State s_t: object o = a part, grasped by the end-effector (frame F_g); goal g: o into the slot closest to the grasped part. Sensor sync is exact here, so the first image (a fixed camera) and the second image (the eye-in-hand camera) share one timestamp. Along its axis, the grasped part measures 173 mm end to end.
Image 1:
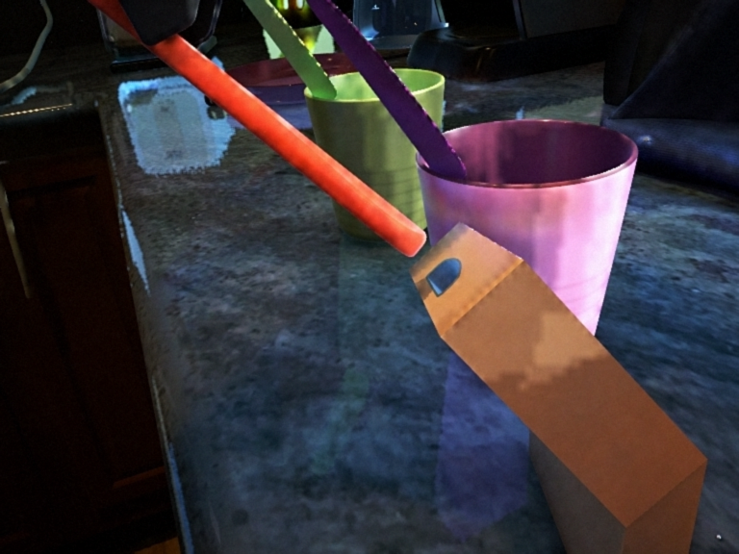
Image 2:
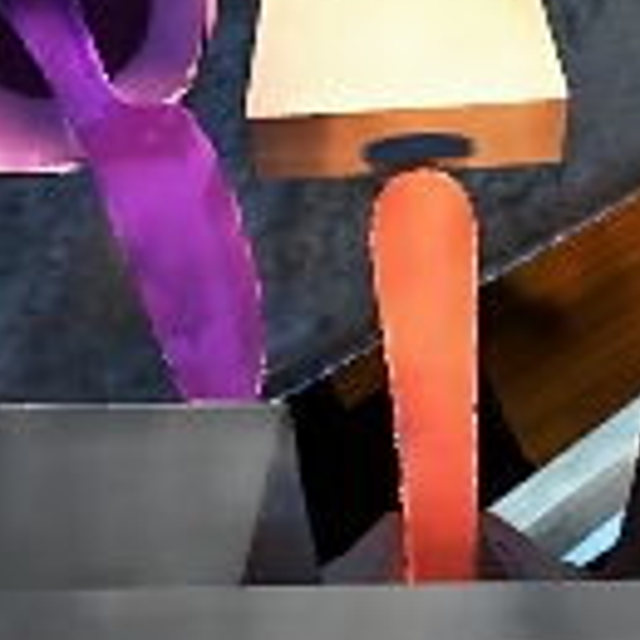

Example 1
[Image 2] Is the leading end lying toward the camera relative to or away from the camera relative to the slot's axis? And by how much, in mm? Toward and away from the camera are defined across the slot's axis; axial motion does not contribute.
0 mm

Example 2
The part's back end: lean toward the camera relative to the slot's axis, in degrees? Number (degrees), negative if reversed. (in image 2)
-8

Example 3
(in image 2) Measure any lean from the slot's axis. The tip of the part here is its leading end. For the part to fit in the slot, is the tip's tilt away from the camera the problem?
No

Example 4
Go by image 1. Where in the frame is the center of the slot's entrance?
(445, 273)

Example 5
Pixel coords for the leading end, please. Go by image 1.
(420, 247)

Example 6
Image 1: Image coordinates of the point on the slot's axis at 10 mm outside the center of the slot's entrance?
(417, 244)

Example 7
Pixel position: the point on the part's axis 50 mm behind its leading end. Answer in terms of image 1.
(253, 114)

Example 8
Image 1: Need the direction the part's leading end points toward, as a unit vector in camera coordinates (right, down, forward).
[0.78, 0.61, 0.12]

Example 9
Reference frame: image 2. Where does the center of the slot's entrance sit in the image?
(418, 147)

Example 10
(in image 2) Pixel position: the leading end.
(421, 175)

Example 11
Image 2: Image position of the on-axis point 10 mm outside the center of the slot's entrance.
(421, 179)

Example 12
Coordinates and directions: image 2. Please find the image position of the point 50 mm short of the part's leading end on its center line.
(437, 400)

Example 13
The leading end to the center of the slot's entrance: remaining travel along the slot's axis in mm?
9 mm

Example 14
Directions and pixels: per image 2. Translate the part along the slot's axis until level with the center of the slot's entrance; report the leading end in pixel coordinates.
(419, 146)

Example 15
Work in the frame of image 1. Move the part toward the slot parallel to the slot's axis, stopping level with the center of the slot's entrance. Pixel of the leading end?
(445, 273)
